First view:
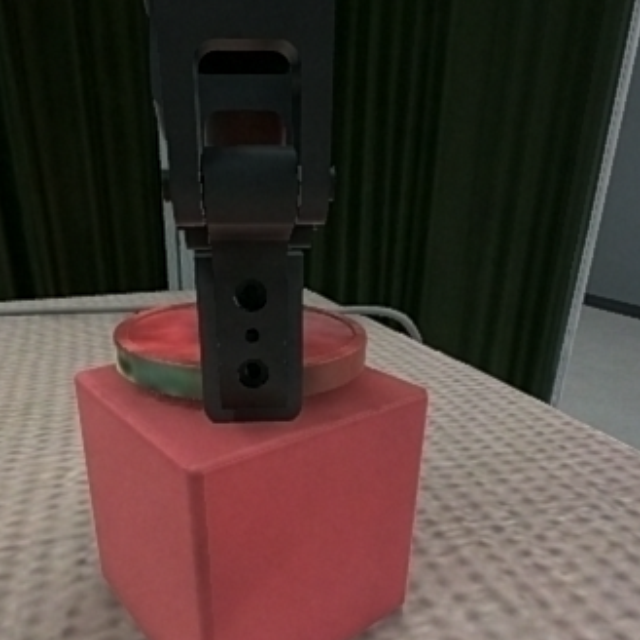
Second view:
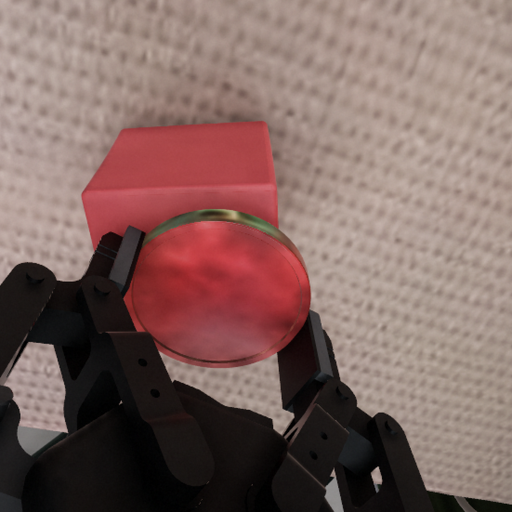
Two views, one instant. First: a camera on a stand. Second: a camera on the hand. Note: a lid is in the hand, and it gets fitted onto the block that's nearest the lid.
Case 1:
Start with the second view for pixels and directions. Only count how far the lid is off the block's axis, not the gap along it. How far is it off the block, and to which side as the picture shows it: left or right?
12 mm to the right
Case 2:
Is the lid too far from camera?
Yes
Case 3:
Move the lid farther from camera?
No
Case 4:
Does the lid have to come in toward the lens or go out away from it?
in
